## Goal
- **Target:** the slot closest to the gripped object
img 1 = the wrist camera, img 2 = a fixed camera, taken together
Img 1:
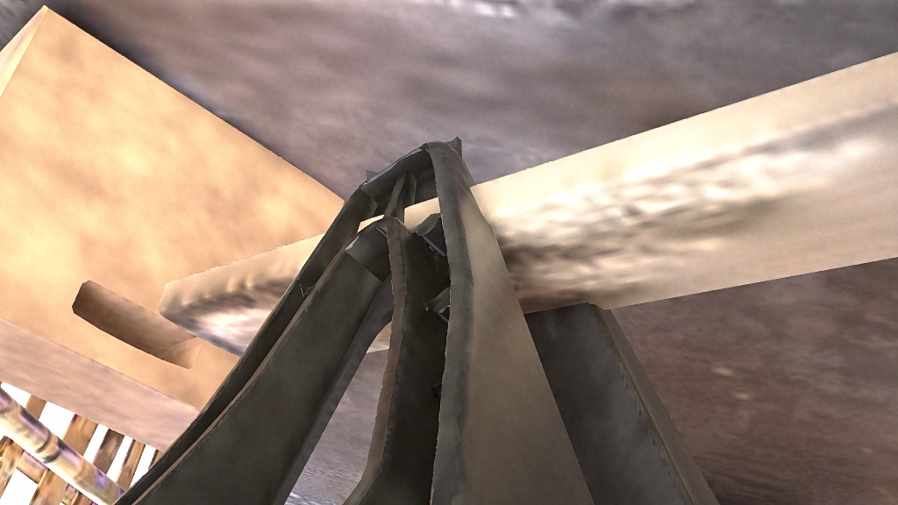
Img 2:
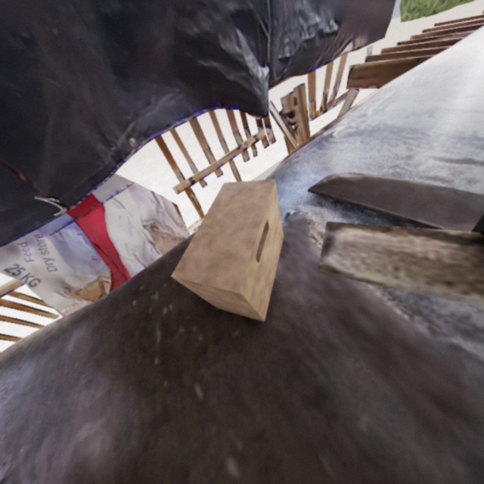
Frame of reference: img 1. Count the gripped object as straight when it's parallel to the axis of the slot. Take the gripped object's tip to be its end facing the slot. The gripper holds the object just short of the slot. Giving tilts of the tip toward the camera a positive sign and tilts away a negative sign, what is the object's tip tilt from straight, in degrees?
+2°
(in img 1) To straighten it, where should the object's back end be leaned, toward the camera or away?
It should be leaned toward the camera.
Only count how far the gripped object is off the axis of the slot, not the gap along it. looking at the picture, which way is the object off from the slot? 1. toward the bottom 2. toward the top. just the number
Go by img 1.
1
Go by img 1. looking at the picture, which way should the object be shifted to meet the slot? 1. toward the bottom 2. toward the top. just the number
2
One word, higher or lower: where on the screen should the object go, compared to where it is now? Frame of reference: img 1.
higher
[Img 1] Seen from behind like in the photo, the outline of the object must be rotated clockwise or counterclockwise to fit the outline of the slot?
clockwise
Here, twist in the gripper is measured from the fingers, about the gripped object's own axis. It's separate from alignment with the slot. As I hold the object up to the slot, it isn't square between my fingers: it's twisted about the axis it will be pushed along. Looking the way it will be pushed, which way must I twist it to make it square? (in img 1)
Clockwise
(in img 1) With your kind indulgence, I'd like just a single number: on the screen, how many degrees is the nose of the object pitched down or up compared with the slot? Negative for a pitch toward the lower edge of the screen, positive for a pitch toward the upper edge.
+4°
